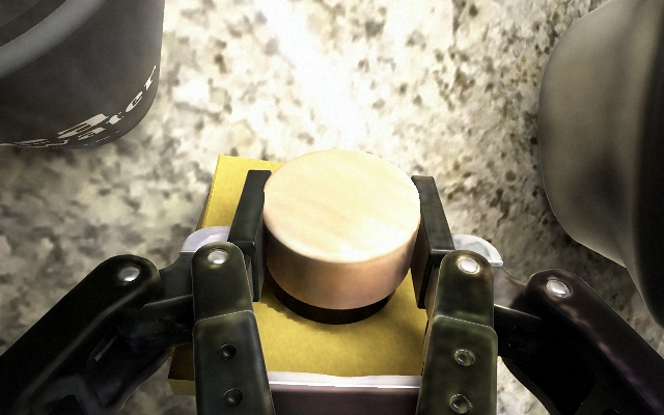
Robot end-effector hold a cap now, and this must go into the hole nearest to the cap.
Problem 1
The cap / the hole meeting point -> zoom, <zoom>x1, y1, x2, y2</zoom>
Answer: <zoom>160, 135, 440, 415</zoom>
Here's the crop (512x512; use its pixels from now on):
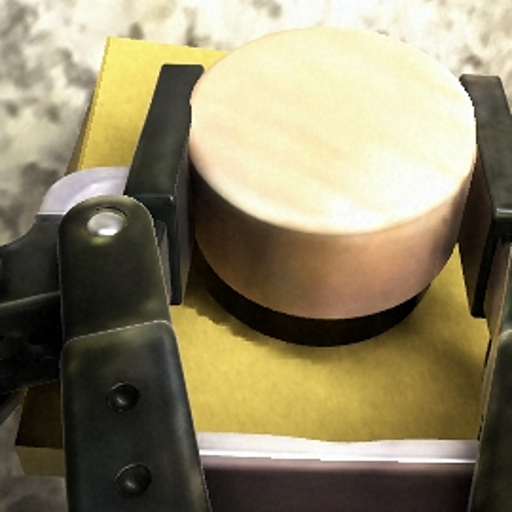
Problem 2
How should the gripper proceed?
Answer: Tilt the cap's tail end 11° right and 7° to the near side, pivoting on its leading end. Move the cap 0.1 cm left and 0.3 cm to the far side. Then guide it straight in.
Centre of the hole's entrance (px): [313, 222]
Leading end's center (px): [325, 208]
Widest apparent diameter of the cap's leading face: 267 px
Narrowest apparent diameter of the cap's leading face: 203 px
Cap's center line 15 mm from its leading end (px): [329, 147]
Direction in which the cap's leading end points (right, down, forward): [-0.03, 0.72, 0.69]
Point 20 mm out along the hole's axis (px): [334, 163]
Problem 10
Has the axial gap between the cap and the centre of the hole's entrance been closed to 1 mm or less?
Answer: No
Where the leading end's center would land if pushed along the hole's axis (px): [315, 236]
